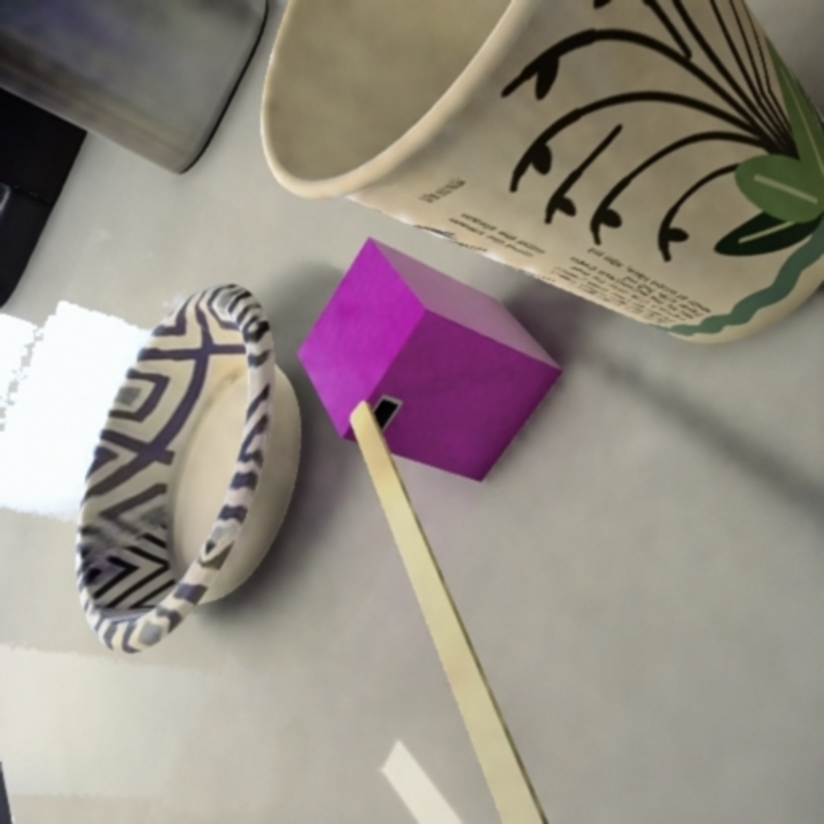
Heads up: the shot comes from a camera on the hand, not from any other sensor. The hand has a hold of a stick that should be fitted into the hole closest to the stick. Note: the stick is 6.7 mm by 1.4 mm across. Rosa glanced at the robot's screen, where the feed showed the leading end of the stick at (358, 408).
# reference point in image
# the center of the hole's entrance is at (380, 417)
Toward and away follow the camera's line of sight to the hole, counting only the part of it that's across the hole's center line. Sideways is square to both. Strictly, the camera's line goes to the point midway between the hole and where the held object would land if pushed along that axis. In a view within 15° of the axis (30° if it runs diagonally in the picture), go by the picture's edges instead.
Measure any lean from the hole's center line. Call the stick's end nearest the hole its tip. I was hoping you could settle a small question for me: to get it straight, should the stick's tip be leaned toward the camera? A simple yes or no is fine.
Yes

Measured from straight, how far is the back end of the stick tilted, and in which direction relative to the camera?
8°, toward the camera

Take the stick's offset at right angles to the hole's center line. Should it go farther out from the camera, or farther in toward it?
Farther out from the camera, 9.2 mm.

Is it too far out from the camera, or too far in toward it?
Too far in toward the camera, 9.2 mm.

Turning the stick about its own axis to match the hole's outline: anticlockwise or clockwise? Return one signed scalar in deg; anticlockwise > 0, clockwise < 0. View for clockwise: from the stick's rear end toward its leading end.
5

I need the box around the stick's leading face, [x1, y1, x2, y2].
[348, 397, 367, 419]

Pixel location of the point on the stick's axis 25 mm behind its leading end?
(380, 462)

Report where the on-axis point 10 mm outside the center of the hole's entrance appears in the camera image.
(393, 439)

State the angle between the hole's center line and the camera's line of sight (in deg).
41

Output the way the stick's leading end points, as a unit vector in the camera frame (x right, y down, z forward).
[-0.25, -0.51, 0.82]

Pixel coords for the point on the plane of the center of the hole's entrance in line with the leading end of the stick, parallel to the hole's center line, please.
(354, 401)

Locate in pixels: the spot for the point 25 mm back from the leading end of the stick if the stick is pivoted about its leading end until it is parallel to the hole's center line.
(392, 467)

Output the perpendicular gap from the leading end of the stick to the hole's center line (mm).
9.9
